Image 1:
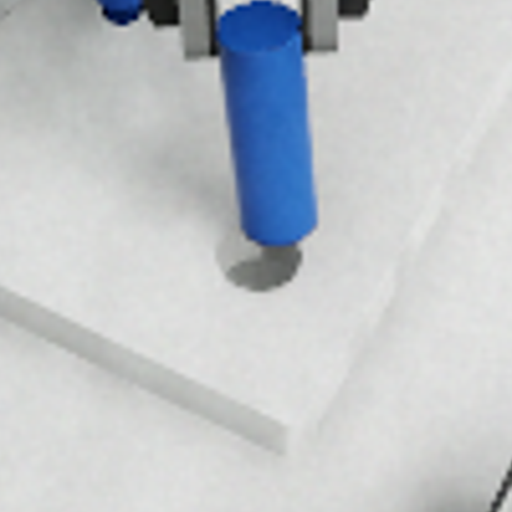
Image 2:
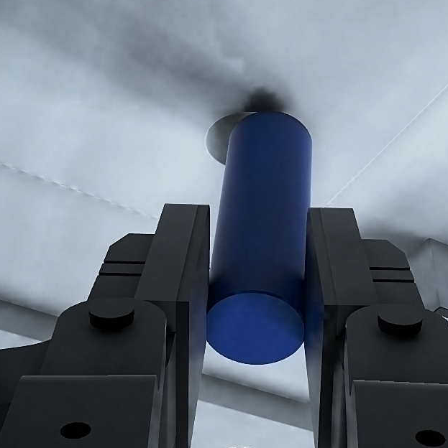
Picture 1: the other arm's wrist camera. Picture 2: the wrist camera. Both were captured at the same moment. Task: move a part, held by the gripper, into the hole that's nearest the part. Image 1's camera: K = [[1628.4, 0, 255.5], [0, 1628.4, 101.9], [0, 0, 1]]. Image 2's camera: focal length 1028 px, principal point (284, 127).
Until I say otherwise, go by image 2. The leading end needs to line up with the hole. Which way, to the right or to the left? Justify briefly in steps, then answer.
Leading end at (270, 144), hole at (248, 142)
Gap along the axis ≈ 4.9 mm
Pushed straight in, it lands at (270, 125)
Its miss has a component of 21.7 px to the right
Scale that way ≈ 5.09 px/mm
Offset = 21.7 / 5.09 = 4.3 mm
Answer: left
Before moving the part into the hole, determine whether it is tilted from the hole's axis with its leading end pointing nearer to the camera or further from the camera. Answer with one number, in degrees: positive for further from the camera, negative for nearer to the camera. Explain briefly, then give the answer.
If it were straight, the part would be seen about 47° from end-on
It's seen about 36° from end-on
Its rear end leans 47 - 36 = 11° nearer to the camera, so its leading end points further from the camera
Answer: 11
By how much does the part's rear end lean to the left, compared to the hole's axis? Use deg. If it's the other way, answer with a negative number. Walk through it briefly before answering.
Leading end at (270, 144)
30 mm back along its center line: (261, 247)
If it were straight, that would be at (274, 272)
The difference has a component of 12.8 px to the left
At about 5.89 px/mm, that's 12.8 / 5.89 = 2.2 mm
Its rear end leans asin(2.2 / 30) = 4° that way, so its leading end points to the right
Answer: 4
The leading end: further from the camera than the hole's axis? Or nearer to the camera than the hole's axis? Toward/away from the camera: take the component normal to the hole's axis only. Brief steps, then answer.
Image 2: leading end at (270, 144), hole at (248, 142)
Image 1: leading end at (278, 221), hole at (259, 255)
Let g be the gap along the axis, d the offset away from image 2's camera, and s the offset to the right in image 2
s ≈ 4.3 mm
In image 2 it looks 0.4 mm out along the axis: 0.73 g + 0.68 d - 0.01 s = 0.4
In image 1 it looks 6.9 mm out along the axis: 0.55 g - 0.83 d + 0.05 s = 6.9
Solving: g = 5.0 mm, d = -4.7 mm
Answer: nearer
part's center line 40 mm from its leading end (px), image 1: (262, 64)
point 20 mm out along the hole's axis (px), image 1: (259, 197)
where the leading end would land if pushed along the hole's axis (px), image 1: (278, 235)
